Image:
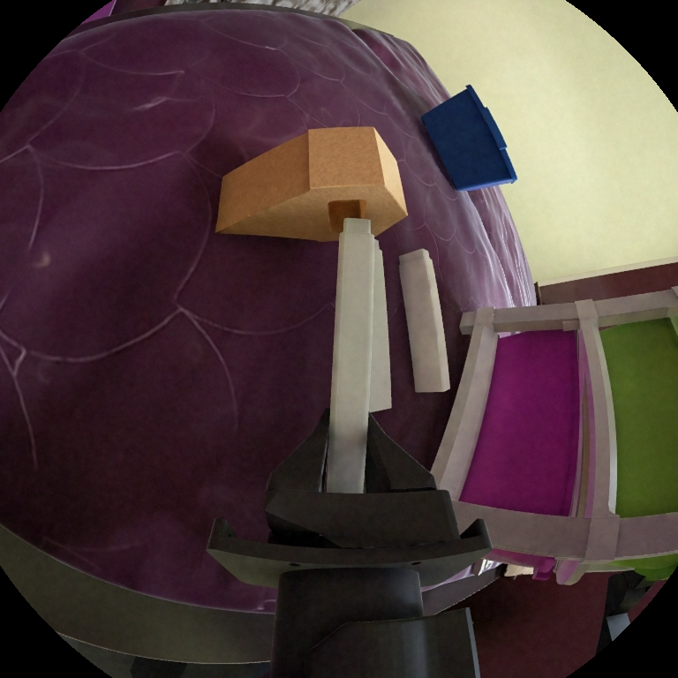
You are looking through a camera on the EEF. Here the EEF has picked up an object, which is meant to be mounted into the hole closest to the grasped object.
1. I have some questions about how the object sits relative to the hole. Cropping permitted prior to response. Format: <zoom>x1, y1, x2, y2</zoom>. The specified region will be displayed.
<zoom>210, 120, 560, 470</zoom>
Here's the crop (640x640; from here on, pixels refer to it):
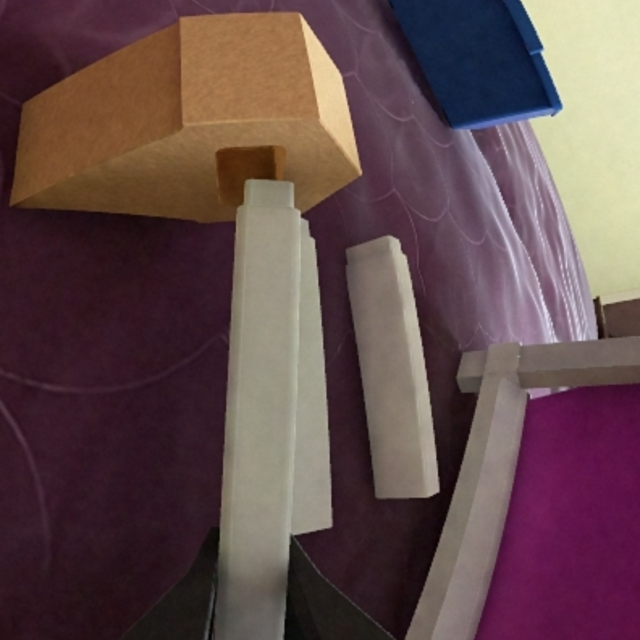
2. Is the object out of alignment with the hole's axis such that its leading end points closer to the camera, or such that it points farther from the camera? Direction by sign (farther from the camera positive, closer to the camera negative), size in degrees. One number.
1
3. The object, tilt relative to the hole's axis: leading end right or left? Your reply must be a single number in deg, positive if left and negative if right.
-7
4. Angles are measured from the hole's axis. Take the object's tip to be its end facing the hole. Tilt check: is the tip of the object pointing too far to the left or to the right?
right
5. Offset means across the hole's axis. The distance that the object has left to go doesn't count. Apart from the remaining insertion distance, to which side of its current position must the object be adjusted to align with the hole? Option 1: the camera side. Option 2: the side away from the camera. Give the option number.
1
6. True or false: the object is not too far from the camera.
False
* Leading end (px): [266, 203]
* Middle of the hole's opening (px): [250, 178]
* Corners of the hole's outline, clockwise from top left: [213, 148], [287, 145], [279, 203], [219, 207]
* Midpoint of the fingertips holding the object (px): [248, 541]
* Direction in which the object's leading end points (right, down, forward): [0.05, -0.99, 0.11]
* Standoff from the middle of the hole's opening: 3 mm
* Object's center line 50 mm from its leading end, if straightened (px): [278, 338]
